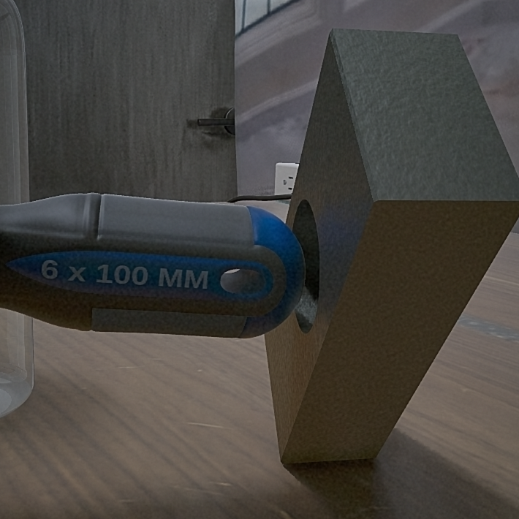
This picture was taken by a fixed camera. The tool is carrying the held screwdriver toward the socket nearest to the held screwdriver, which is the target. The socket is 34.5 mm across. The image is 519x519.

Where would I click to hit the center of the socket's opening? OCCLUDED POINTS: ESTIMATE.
x=303, y=266
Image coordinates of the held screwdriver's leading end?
x=300, y=275
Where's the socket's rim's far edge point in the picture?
x=290, y=267
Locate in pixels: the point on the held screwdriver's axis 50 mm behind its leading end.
x=105, y=263
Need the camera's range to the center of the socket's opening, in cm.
19.8 cm
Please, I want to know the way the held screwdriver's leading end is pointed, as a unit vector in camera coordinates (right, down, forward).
[0.97, 0.07, 0.23]
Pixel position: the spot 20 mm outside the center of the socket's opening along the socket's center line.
x=227, y=267
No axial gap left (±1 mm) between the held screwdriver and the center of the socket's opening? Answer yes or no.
yes
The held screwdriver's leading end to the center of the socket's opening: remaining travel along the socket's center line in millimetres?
0.6 mm
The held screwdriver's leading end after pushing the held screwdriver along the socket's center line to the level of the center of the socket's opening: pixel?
x=302, y=275
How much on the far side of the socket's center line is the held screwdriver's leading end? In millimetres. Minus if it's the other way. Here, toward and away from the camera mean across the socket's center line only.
1.4
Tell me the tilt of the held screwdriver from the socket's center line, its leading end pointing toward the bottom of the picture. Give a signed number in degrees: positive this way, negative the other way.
4
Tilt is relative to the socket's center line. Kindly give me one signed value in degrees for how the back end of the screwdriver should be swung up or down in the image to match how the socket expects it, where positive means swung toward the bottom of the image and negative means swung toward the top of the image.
+4°
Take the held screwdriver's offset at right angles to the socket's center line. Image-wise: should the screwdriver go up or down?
Up
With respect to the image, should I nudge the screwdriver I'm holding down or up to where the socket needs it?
up
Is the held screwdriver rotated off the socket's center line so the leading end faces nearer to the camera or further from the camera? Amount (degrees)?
further, 3 deg
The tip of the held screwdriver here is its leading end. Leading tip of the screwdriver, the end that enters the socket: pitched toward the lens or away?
Away
